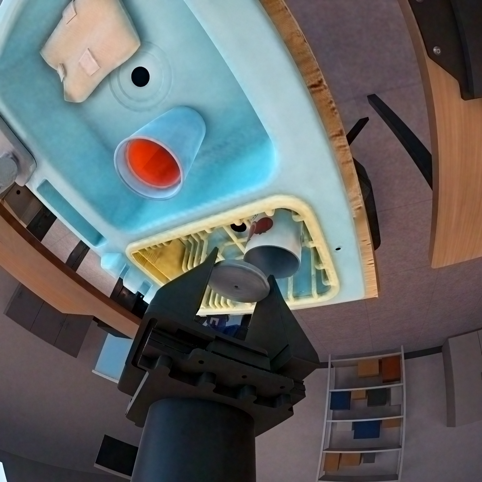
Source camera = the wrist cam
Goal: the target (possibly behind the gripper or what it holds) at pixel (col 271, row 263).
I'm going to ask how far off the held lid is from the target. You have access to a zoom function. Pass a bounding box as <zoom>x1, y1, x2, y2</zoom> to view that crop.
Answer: <zoom>150, 180, 320, 350</zoom>
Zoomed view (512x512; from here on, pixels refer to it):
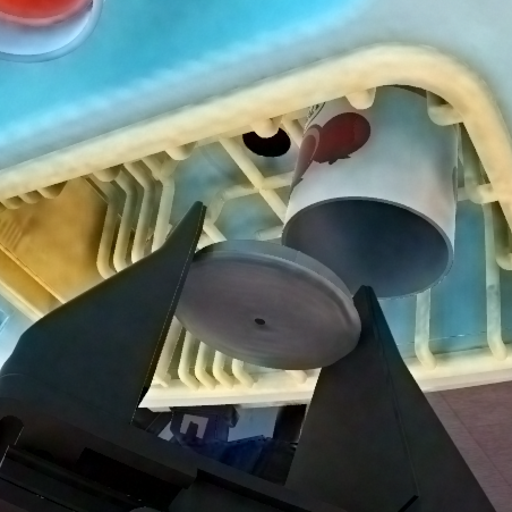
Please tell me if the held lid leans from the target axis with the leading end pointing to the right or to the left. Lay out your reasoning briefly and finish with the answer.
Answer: Leading end at (268, 295)
10 mm back along its center line: (258, 330)
If it were straight, that would be at (260, 331)
The difference has a component of 2.5 px to the left
At about 4.36 px/mm, that's 2.5 / 4.36 = 0.6 mm
Its rear end leans asin(0.6 / 10) = 3° that way, so its leading end points to the right
Final answer: right
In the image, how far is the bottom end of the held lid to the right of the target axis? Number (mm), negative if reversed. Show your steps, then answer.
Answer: Leading end at (268, 295), target at (366, 251)
Gap along the axis ≈ 19.5 mm
Pushed straight in, it lands at (282, 230)
Its miss has a component of 86.9 px to the left
Scale that way ≈ 3.95 px/mm
Offset = 86.9 / 3.95 = 22.0 mm
Final answer: -22.0
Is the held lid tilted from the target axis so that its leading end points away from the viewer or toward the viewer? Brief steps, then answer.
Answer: If it were straight, the held lid would be seen about 59° from end-on
It's seen about 57° from end-on
Its rear end leans 59 - 57 = 2° toward the viewer, so its leading end points away from the viewer
Final answer: away
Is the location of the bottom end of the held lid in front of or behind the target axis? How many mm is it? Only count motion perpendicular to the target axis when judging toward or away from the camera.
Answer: 3.2 mm in front
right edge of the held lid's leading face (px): (353, 313)
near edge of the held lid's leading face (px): (272, 241)
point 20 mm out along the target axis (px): (357, 319)
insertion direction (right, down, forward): [0.17, -0.75, 0.64]
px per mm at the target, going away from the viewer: 2.3
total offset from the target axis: 22.2 mm
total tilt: 4°
